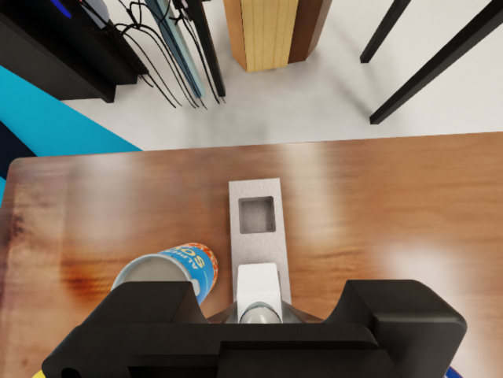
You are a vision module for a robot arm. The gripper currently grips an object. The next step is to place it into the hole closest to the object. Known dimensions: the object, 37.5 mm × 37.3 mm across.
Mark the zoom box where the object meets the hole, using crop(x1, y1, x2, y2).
crop(190, 230, 290, 330)
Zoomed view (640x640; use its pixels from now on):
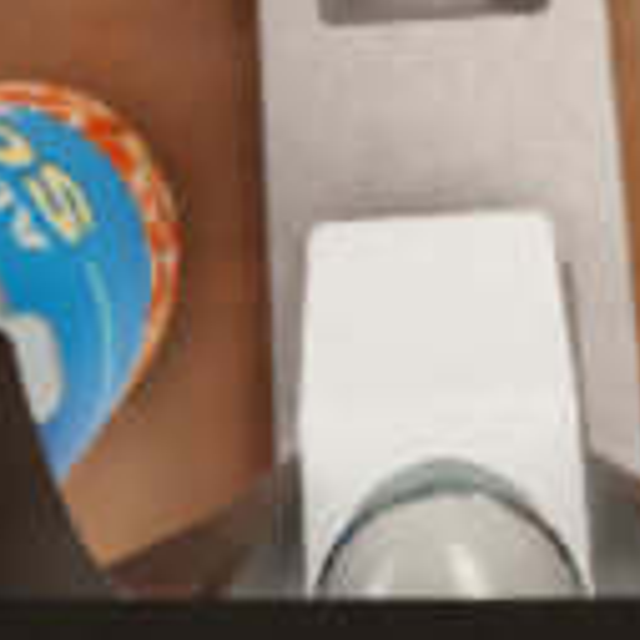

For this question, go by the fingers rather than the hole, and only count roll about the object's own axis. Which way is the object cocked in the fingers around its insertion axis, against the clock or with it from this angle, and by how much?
Against the clock, 3°

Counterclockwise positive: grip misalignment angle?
+3°

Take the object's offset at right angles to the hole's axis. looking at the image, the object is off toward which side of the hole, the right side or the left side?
the left side

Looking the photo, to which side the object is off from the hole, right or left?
Left

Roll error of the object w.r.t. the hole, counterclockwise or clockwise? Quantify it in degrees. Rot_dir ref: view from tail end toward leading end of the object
0 degrees

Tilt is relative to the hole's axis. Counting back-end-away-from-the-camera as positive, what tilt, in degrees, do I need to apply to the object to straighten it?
-4 degrees

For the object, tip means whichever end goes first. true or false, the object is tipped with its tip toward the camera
true

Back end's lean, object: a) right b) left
a

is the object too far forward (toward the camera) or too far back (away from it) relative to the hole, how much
too far forward, 9 mm

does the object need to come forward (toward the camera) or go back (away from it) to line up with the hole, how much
back, 9 mm

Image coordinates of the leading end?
(436, 338)

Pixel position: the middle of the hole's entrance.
(459, 393)

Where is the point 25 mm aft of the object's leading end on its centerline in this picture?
(440, 419)

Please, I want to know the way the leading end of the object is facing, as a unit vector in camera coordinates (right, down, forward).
[0.02, 0.11, 0.99]

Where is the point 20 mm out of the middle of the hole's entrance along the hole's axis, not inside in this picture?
(460, 451)

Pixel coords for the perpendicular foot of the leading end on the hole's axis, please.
(459, 402)

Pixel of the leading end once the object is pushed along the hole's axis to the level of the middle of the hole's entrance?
(436, 331)
